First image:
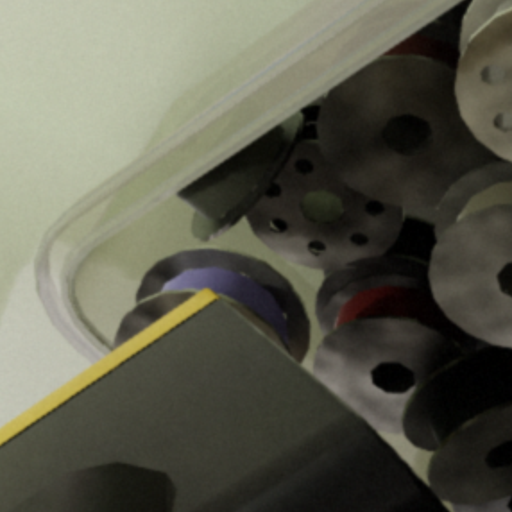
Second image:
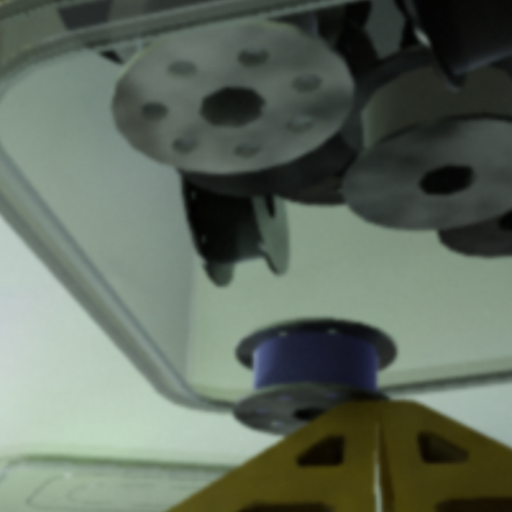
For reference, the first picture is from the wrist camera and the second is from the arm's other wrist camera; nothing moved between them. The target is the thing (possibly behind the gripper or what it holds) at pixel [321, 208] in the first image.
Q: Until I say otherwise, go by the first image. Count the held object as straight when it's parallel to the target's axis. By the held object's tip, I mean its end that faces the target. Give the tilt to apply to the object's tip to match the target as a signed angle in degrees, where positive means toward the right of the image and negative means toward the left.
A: -4°
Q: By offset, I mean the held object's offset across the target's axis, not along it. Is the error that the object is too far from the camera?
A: Yes
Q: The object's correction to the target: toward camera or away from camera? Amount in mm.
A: Toward camera, 1.4 mm.
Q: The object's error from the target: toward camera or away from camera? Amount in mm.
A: Away from camera, 1.4 mm.
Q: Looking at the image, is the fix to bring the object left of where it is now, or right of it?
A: The fix is to bring it right.
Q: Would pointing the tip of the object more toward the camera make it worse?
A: No
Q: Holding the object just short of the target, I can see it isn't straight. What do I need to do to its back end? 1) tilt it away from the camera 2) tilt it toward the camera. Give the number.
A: 1
